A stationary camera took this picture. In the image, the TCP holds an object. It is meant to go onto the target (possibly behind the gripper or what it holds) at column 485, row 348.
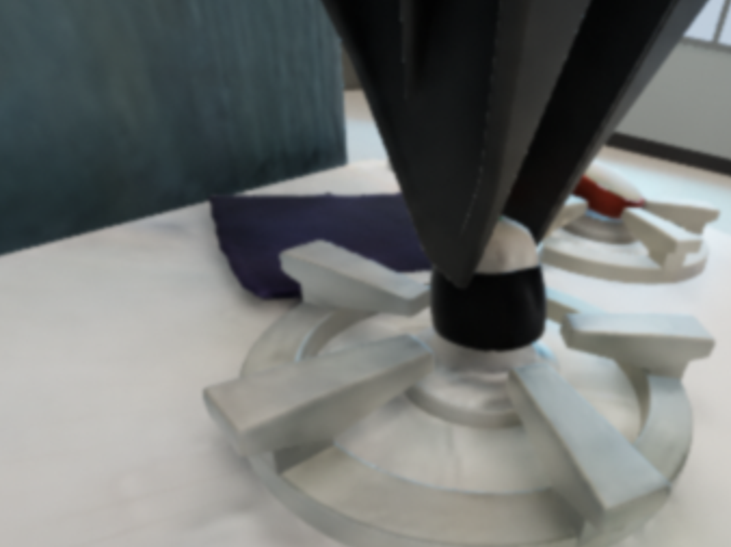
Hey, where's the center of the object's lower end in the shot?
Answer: x=485, y=328
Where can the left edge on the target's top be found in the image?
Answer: x=425, y=340
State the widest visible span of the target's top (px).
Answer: 119
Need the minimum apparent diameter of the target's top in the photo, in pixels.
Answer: 64
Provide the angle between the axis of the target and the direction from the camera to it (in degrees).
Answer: 57.5
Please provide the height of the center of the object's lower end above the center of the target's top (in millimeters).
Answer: 10.3
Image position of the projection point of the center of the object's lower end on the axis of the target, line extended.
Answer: x=488, y=317
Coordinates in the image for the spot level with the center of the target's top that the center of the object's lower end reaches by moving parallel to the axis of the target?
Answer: x=482, y=359
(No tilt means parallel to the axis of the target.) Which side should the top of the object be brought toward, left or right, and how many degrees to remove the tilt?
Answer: Right, 6.1°
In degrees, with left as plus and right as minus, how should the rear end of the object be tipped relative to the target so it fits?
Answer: -6.1°
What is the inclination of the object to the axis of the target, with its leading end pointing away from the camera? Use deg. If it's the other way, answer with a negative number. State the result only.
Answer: -8.5
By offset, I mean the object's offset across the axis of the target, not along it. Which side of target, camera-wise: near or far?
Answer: Near.
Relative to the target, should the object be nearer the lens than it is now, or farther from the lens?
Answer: Farther
